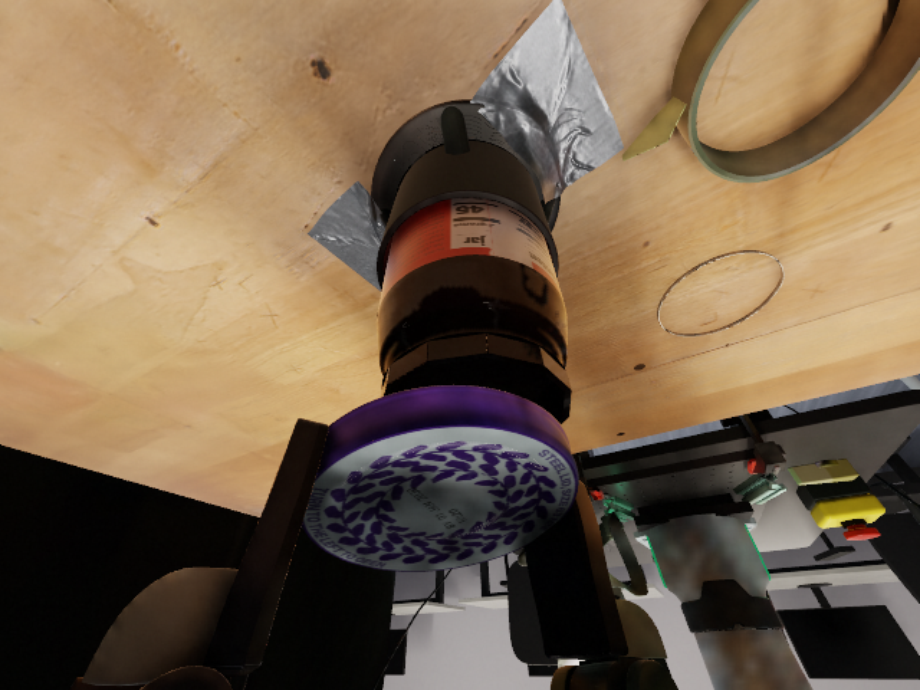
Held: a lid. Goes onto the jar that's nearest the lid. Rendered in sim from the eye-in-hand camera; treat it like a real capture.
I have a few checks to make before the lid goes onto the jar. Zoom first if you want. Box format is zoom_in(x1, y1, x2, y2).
zoom_in(240, 160, 700, 620)
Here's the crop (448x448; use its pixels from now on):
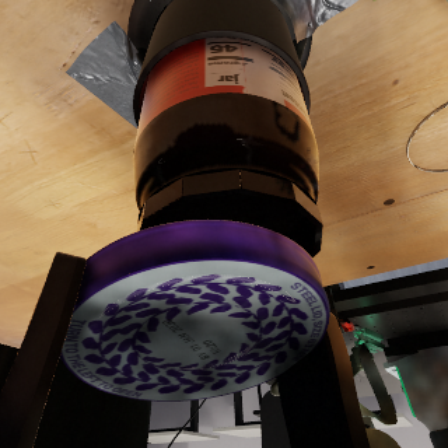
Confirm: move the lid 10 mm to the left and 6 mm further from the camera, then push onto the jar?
Not yet. That move goes the wrong way. Tilt the lid's rear end 6° to the left and 11° further from the camera, pivoting on its leading end. Move the lid 10 mm to the right and 6 mm further from the camera. Then guide it straight on.
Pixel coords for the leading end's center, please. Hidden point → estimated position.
[196, 311]
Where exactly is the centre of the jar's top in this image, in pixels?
[229, 249]
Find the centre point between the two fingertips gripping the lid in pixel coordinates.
[199, 278]
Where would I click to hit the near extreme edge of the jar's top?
[232, 188]
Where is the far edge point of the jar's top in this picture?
[227, 288]
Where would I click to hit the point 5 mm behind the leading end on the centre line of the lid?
[197, 329]
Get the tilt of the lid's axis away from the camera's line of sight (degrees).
58
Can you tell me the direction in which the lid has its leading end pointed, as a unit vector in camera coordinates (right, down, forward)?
[-0.12, -0.60, 0.79]
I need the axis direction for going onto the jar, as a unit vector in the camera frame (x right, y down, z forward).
[-0.01, -0.74, 0.67]
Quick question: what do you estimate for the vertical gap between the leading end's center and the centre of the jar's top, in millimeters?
22
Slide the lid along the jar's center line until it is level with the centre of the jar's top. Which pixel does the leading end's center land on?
[197, 238]
